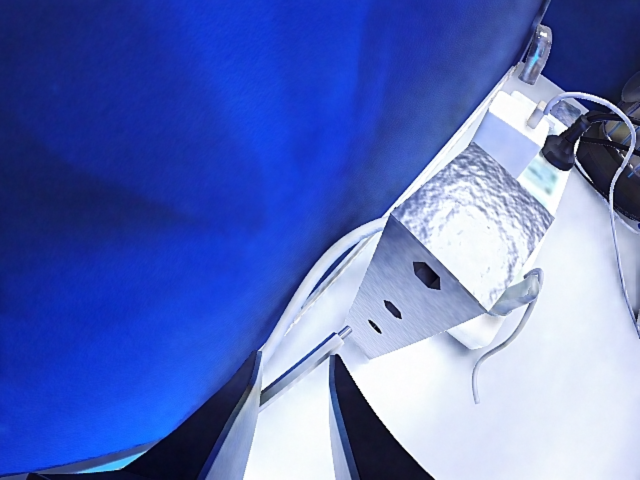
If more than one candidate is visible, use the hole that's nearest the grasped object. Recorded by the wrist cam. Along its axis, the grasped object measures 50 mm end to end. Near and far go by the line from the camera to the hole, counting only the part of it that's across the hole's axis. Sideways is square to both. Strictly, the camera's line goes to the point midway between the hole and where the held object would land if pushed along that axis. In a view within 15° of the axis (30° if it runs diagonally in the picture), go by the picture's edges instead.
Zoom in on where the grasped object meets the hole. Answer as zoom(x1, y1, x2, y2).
zoom(260, 250, 430, 420)
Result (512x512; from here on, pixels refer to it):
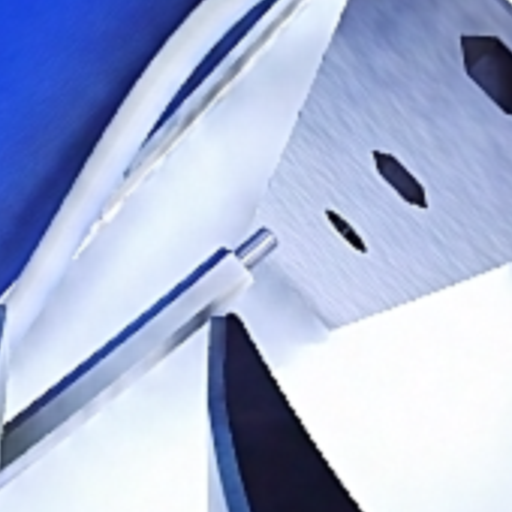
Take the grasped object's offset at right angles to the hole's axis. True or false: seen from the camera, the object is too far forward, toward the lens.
False
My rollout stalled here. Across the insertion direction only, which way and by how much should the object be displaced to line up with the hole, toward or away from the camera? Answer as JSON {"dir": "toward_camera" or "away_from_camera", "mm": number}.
{"dir": "toward_camera", "mm": 4.0}
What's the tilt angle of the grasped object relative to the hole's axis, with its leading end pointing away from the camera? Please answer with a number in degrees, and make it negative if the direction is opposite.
+1
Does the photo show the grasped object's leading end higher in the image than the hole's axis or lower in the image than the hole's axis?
Higher
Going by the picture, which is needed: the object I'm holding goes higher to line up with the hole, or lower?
lower
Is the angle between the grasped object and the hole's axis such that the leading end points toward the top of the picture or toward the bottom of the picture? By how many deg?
0 degrees
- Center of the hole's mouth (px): [399, 179]
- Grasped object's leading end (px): [271, 235]
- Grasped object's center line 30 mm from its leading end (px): [68, 404]
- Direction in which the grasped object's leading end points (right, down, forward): [0.76, -0.59, 0.29]
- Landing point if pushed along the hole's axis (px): [362, 153]
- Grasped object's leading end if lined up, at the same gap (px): [306, 265]
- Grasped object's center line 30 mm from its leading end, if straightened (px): [69, 404]
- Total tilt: 1 degree
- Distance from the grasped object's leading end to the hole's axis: 6.6 mm
